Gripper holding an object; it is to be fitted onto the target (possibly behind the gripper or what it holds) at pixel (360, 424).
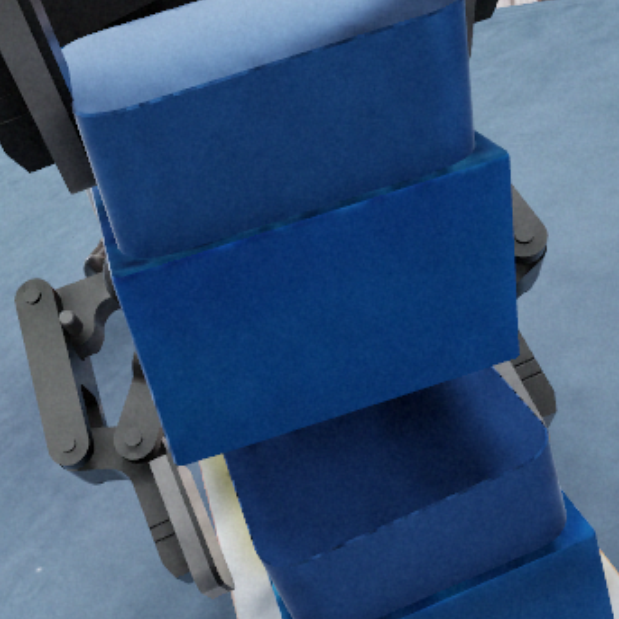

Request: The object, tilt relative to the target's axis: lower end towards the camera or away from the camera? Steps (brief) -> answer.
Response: If it were straight, the object would be seen about 58° from end-on
It's seen about 60° from end-on
Its back end leans 60 - 58 = 2° away from the camera, so its lower end points towards the camera
Answer: Towards

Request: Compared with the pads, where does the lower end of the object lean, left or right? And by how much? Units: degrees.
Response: 2° left

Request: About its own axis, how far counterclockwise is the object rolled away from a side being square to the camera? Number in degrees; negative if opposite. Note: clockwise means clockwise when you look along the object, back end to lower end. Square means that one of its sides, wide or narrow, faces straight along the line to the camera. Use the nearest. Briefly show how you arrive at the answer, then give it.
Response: Across its lower end, its midline runs from [151, 376] to [448, 282]
Square to the camera, that would run from [149, 363] to [457, 293]
So it's rolled about 10° counterclockwise
Answer: 10

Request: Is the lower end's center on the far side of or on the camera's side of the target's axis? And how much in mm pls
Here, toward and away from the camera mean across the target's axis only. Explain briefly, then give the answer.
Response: Lower end at [300, 329], target at [360, 424]
Gap along the axis ≈ 21.2 mm
Pushed straight on, it lands at [332, 405]
Its miss has a component of 27.6 px away from the camera
Scale that way ≈ 2.92 px/mm
Offset = 27.6 / 2.92 = 9.5 mm
Answer: 9.5 mm to the far side

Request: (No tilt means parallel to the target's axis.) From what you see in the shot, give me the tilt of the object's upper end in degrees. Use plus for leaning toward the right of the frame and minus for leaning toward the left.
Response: 9°
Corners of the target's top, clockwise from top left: [205, 407], [436, 300], [567, 446], [263, 580]
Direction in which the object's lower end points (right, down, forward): [0.24, 0.79, 0.57]
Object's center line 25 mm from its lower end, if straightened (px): [257, 224]
